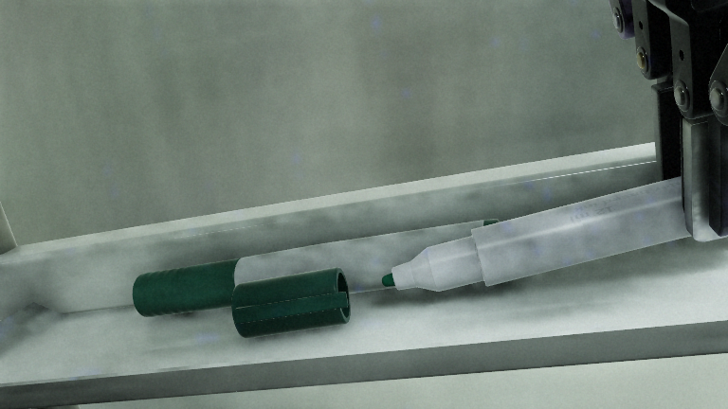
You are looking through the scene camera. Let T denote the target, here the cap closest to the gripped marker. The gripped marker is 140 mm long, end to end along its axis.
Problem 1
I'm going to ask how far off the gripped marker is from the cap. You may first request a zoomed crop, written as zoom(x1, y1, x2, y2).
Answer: zoom(320, 170, 490, 340)
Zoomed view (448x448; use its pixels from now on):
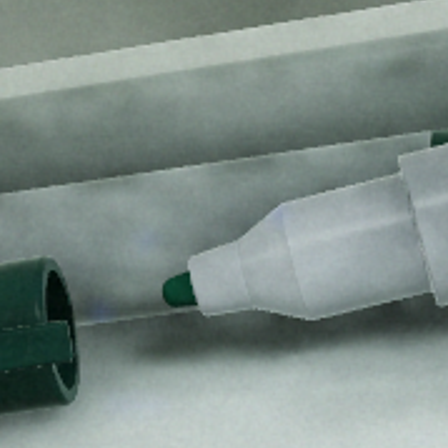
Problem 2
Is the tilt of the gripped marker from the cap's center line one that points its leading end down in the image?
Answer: Yes
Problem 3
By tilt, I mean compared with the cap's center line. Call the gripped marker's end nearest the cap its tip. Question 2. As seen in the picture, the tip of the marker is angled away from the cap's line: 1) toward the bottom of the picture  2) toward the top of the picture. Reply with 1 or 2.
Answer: 1
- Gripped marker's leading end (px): [163, 295]
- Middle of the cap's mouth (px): [61, 329]
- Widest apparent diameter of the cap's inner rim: 121 px
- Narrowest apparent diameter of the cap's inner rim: 26 px
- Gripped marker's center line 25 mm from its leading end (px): [374, 242]
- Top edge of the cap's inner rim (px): [52, 269]
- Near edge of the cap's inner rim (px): [48, 331]
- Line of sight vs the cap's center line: 77.7°
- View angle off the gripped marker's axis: 81.1°
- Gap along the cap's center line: 12.2 mm
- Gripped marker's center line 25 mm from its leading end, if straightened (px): [378, 261]
